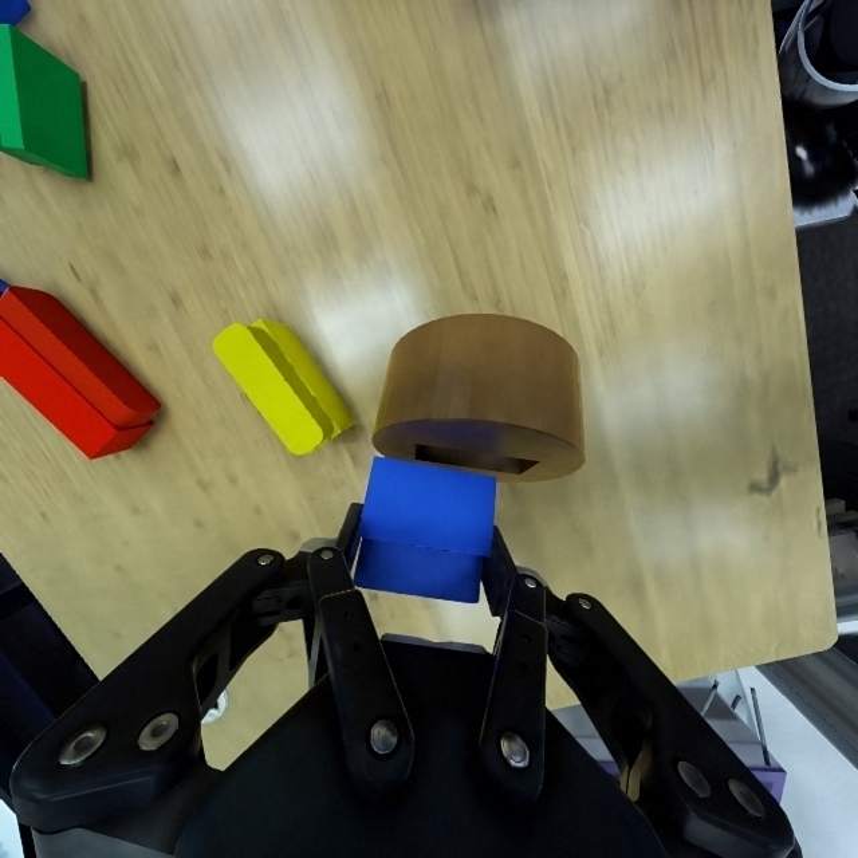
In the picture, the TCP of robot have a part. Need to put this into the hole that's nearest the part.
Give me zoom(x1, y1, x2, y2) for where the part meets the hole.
zoom(320, 260, 720, 660)
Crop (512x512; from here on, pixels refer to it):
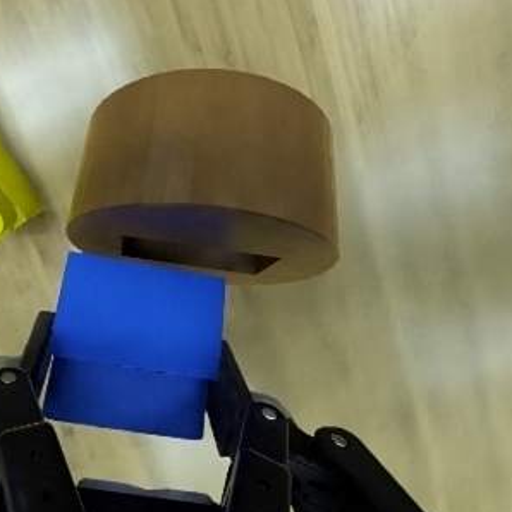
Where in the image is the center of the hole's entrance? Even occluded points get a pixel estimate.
[193, 256]
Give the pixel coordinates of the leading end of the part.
[143, 272]
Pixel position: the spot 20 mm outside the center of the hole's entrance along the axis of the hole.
[189, 303]
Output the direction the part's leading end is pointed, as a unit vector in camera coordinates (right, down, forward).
[0.15, -0.93, 0.35]
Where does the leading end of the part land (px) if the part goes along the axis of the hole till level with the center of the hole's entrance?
[146, 252]
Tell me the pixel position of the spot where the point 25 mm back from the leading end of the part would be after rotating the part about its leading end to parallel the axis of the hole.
[135, 332]
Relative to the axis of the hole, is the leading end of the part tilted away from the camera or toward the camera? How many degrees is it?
1° toward
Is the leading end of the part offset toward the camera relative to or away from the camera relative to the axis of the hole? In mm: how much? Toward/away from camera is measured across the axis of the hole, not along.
Can't tell exactly from this view: probably between 0.0 mm and 11.0 mm away. A closer look or another angle would help.
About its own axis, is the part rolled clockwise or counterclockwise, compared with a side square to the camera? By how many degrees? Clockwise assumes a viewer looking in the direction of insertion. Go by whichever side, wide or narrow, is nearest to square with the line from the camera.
6° clockwise
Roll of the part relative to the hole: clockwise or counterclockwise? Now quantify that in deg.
5° clockwise
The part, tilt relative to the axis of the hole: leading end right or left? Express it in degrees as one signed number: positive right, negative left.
1
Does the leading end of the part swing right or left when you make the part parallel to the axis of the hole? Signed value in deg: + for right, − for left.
-1
